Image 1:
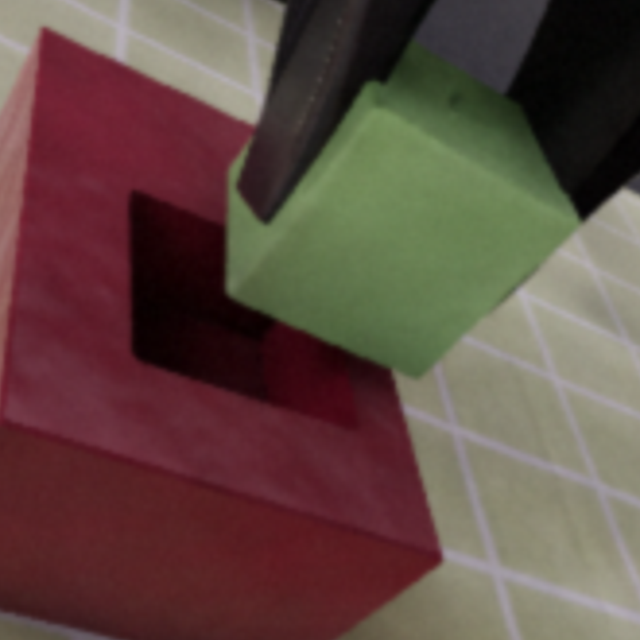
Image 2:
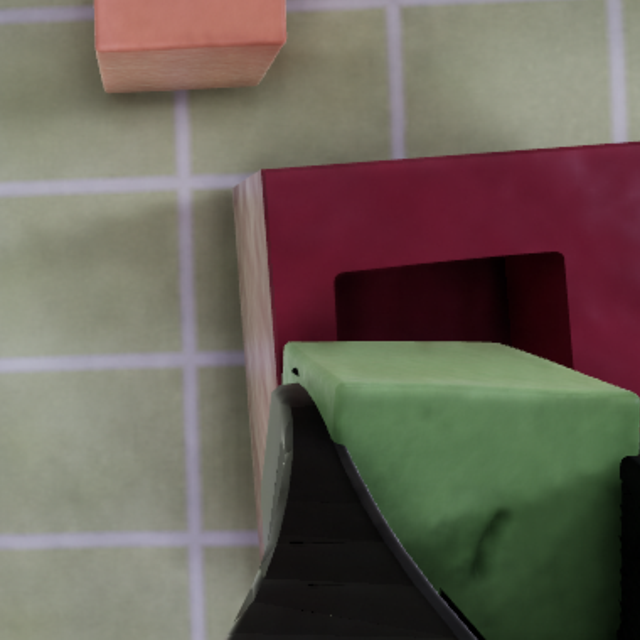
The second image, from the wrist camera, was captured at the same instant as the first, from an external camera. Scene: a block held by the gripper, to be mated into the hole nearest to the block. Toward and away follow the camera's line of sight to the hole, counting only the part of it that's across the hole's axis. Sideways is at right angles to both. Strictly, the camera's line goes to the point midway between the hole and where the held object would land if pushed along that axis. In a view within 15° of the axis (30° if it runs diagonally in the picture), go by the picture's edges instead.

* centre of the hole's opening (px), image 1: [241, 306]
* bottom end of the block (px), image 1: [320, 270]
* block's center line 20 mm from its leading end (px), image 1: [398, 181]
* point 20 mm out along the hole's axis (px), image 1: [317, 214]
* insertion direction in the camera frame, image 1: [-0.48, 0.63, 0.61]
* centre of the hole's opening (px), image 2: [455, 373]
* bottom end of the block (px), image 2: [389, 448]
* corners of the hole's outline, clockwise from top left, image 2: [329, 267], [563, 251], [583, 481], [347, 495]
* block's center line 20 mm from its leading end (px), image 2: [438, 487]
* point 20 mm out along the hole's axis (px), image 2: [514, 396]
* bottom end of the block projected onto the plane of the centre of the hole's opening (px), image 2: [380, 440]
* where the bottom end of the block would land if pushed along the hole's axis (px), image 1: [303, 290]
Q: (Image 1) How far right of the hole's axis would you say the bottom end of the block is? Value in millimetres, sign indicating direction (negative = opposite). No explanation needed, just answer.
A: +5.7
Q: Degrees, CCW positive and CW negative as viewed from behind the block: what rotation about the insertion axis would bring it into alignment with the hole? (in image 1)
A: 5.9°
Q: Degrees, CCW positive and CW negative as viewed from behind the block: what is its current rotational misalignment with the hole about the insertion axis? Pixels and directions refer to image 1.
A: -5.9°
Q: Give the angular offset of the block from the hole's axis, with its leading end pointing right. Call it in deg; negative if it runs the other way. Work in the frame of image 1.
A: +0.1
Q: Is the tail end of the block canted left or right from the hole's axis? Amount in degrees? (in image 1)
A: 0.1 deg left
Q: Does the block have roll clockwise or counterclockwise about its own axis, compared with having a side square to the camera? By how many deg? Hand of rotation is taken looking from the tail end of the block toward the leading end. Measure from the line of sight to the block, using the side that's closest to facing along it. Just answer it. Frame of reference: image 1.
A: 27.2 deg counterclockwise
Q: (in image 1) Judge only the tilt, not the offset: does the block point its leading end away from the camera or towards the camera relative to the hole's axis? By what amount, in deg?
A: 0.2 deg towards
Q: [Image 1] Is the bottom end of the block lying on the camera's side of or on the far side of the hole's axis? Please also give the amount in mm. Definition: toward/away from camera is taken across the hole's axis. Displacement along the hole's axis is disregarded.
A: 15.7 mm to the far side
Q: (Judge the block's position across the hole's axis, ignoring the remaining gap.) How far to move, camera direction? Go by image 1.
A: 15.7 mm toward the camera.
